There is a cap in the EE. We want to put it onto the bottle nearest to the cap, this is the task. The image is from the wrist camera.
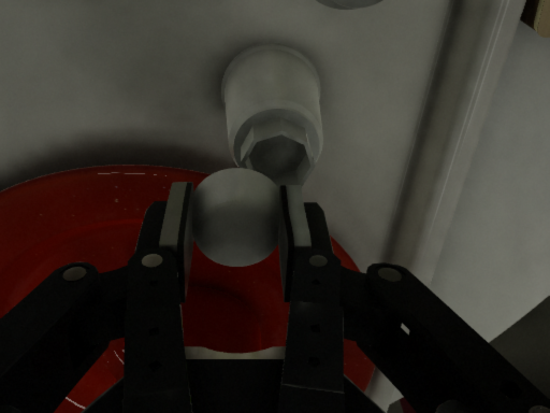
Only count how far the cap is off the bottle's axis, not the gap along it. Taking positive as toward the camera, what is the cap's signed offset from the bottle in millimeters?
-8.8 mm

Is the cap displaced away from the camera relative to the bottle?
Yes

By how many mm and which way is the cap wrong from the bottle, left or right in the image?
14.8 mm left

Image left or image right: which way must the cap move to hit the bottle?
Image right

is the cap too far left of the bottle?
yes
